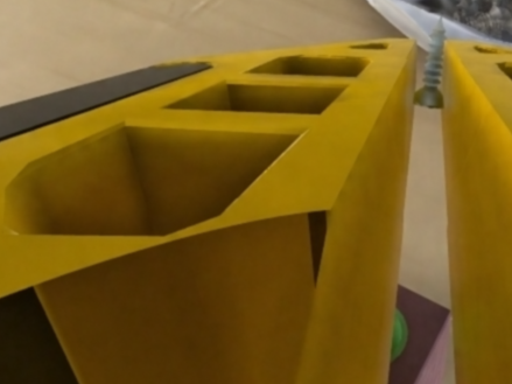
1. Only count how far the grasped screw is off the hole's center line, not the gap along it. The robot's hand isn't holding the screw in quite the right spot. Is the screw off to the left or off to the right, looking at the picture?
It's off to the right.
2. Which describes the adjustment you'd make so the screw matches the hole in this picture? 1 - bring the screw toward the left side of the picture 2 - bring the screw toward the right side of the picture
1
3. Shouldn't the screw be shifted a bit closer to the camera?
Yes
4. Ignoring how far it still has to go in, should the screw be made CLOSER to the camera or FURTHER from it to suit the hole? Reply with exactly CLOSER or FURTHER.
CLOSER
